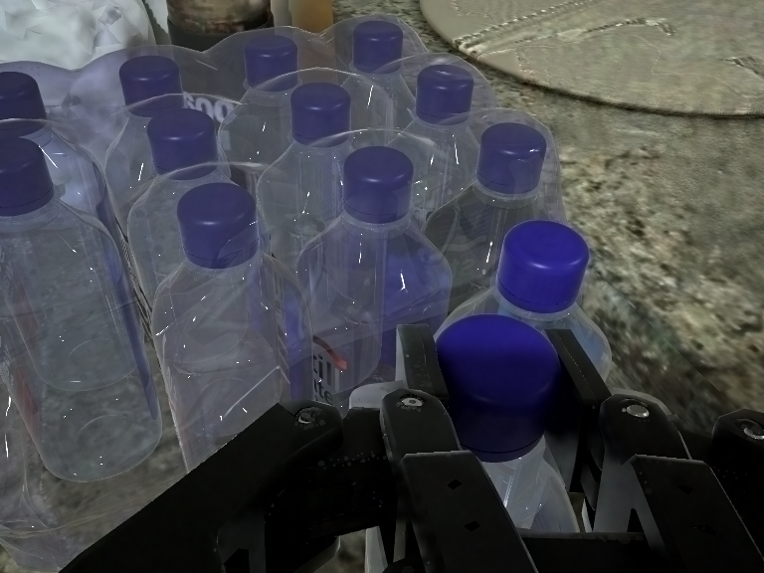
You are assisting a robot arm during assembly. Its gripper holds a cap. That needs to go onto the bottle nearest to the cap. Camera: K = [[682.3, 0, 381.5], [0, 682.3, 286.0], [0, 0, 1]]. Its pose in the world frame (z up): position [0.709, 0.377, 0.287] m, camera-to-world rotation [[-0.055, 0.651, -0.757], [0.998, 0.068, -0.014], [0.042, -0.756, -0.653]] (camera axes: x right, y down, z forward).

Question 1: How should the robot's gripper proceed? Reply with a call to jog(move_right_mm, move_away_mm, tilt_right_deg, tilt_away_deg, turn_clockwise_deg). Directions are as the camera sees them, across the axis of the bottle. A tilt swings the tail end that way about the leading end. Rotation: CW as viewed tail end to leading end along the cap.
jog(4.8, 5.3, -1, 1, 0)
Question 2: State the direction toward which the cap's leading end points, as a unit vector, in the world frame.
[-0.03, -0.01, -1.00]
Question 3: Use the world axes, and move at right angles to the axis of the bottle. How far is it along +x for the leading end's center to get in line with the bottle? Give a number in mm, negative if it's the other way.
-4.0
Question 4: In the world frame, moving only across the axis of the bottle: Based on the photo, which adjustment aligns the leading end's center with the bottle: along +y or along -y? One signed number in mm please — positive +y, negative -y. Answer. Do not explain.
5.9
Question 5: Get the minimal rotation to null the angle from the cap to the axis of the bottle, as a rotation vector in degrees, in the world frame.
[1, -2, 0]
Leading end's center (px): (484, 410)
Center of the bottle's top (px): (500, 428)
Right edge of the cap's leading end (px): (545, 427)
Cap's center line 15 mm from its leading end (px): (494, 369)
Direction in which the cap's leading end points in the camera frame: [-0.06, 0.74, 0.67]
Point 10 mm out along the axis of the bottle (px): (506, 403)
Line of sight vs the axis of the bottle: 39 degrees
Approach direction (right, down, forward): [-0.04, 0.76, 0.65]
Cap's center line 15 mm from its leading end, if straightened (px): (493, 368)
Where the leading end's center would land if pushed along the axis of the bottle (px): (477, 439)
